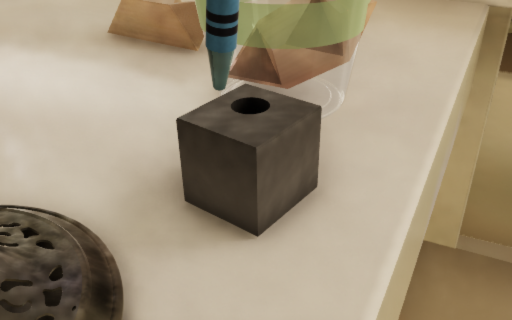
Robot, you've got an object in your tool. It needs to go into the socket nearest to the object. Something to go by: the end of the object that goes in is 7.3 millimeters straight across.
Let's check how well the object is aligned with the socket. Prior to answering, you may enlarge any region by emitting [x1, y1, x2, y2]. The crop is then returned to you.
[110, 0, 300, 190]
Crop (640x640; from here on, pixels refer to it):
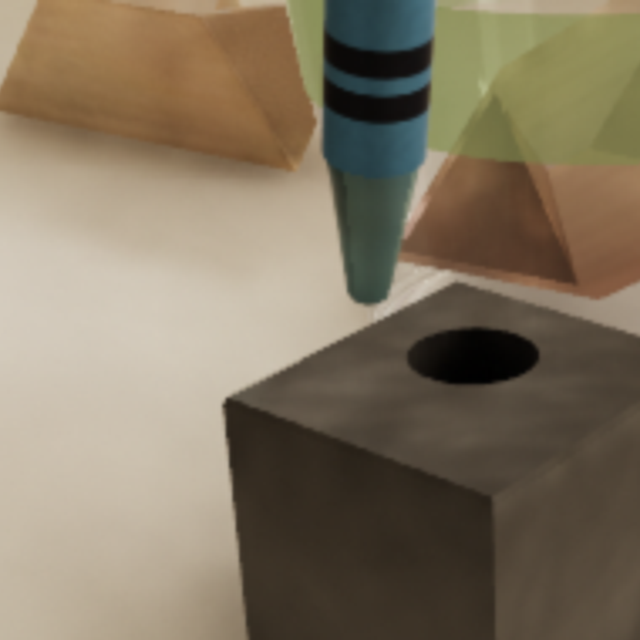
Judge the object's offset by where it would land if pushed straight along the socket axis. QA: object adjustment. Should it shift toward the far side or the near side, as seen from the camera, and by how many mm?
Far side, 4.4 mm
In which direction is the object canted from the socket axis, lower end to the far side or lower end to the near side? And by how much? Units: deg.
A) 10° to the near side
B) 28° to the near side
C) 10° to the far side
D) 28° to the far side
C
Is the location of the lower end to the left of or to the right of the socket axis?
Left
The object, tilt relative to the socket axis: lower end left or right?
Left
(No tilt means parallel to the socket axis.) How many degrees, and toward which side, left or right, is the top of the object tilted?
5 degrees, right
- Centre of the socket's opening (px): (472, 355)
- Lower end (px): (368, 296)
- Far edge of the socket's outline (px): (470, 327)
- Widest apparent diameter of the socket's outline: 133 px
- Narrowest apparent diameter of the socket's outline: 57 px
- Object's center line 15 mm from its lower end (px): (375, 124)
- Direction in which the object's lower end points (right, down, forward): [-0.08, 0.76, 0.65]
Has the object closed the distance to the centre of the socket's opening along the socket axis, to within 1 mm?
No
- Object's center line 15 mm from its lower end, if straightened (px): (357, 110)
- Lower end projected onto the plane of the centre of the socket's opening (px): (372, 382)
